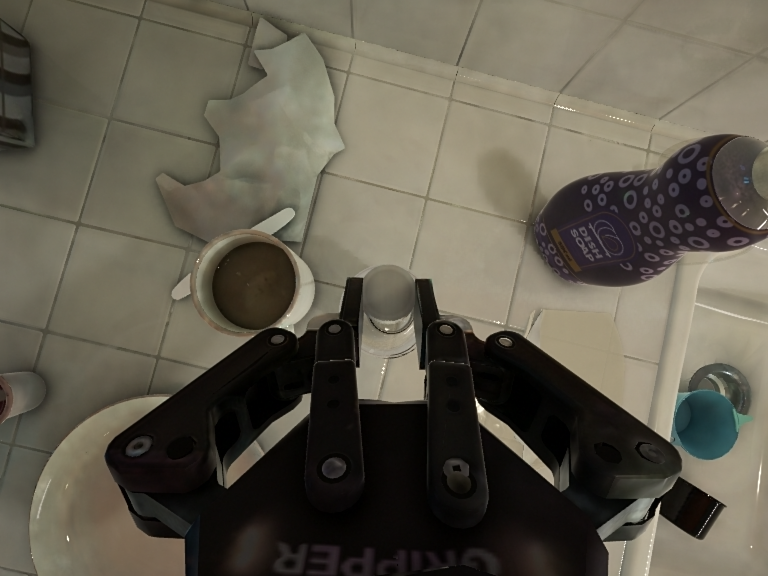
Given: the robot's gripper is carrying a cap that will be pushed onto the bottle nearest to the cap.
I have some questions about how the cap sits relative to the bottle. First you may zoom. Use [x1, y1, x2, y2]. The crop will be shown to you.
[330, 240, 440, 350]
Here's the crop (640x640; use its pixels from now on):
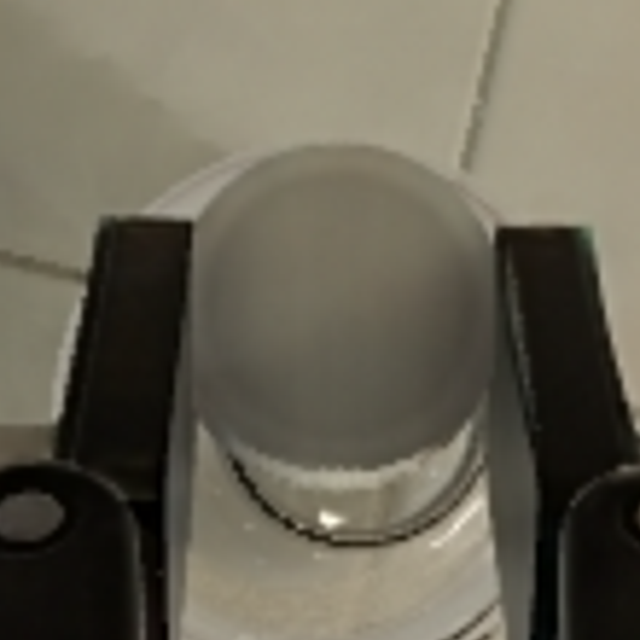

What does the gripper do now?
Tilt the cap's back end 6° toward the bottom of the picture, pivoting on its leading end. Move the cap 4 mm to the right and 6 mm toward the bottom of the picture. Then slide it straight on.
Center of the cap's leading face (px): [334, 328]
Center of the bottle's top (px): [360, 409]
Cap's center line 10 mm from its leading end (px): [338, 309]
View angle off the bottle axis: 4°
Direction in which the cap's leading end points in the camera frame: [-0.03, 0.17, 0.99]

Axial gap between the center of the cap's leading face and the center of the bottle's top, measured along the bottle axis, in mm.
Can't tell exactly when looking along the axis: probably 21 to 43 mm. A look from the side would help.
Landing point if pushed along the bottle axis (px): [317, 340]
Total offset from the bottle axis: 7 mm
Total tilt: 6°
